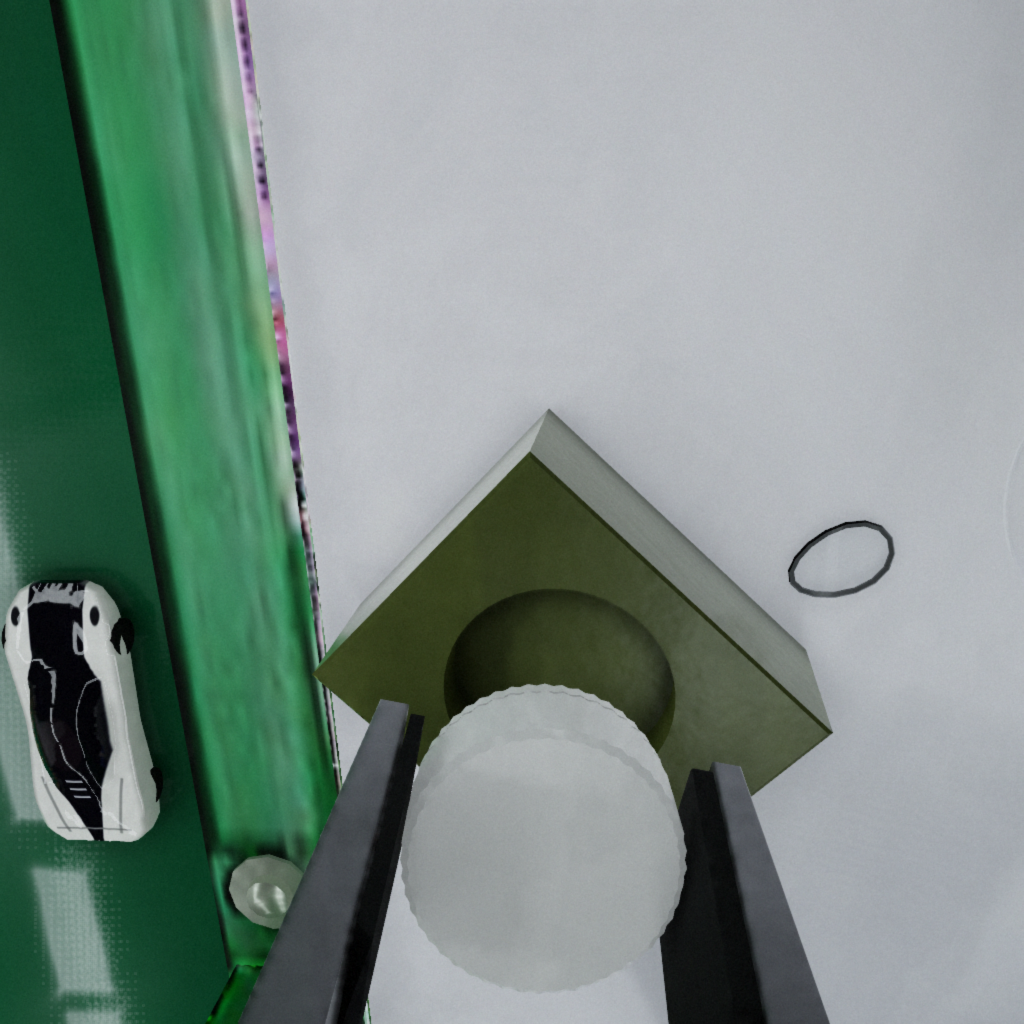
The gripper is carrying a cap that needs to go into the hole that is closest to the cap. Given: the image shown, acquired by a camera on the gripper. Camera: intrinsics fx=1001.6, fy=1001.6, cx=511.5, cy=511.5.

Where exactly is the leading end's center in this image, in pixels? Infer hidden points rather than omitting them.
(540, 804)

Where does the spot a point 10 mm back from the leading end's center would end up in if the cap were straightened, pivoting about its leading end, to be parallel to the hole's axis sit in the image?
(533, 846)

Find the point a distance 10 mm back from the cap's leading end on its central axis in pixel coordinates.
(542, 836)

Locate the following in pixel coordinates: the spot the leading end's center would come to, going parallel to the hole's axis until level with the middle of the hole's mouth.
(560, 696)

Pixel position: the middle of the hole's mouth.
(557, 696)

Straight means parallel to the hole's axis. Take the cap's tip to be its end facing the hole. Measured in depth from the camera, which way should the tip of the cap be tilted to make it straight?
Toward the camera

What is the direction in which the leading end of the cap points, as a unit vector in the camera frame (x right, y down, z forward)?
[0.01, -0.16, 0.99]

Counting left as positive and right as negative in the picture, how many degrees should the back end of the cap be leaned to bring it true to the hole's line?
6°

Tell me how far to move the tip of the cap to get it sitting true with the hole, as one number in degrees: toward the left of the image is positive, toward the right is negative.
-6°

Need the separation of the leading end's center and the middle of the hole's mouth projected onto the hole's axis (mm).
33.6

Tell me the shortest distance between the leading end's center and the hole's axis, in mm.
0.4

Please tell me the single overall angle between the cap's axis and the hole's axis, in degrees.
12
